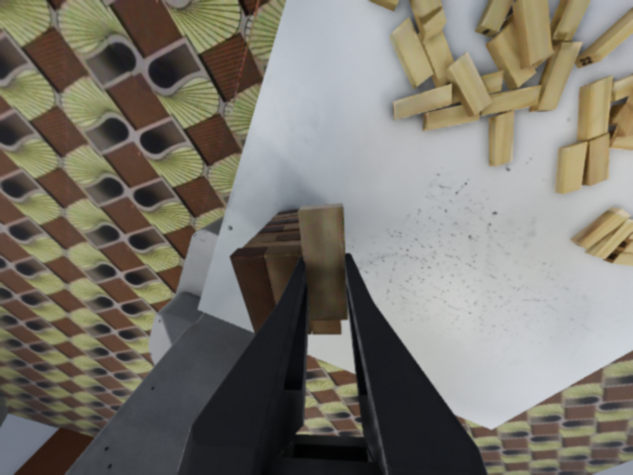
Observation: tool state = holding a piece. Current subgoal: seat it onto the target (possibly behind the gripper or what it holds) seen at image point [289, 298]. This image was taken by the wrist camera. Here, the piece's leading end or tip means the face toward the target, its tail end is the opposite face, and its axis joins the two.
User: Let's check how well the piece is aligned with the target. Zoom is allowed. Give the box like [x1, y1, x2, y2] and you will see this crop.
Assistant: [180, 30, 570, 420]
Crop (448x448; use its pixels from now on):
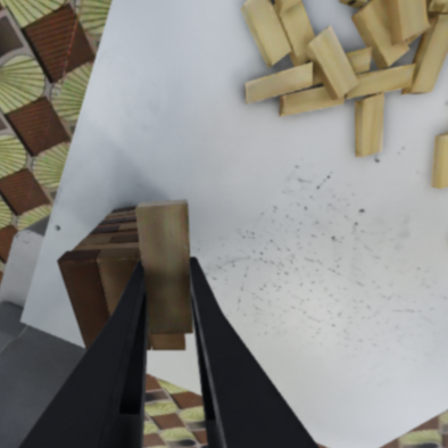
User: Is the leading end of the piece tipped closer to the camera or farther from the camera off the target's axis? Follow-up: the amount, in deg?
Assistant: farther, 4°
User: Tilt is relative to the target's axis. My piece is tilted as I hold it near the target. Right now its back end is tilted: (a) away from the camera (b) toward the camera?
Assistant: b
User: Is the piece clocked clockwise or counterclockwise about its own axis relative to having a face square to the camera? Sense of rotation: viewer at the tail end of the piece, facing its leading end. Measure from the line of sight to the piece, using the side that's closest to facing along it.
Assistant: counterclockwise
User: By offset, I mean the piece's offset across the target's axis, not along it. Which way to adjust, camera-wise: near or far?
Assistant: Far.
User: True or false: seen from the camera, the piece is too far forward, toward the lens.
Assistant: True
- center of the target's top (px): (125, 308)
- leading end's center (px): (167, 265)
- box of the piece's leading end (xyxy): [139, 199, 191, 318]
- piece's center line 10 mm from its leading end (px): (167, 274)
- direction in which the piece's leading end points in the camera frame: [0.07, -0.33, 0.94]
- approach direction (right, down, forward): [0.06, -0.39, 0.92]
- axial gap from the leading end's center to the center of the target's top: 5.4 mm
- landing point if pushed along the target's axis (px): (168, 260)
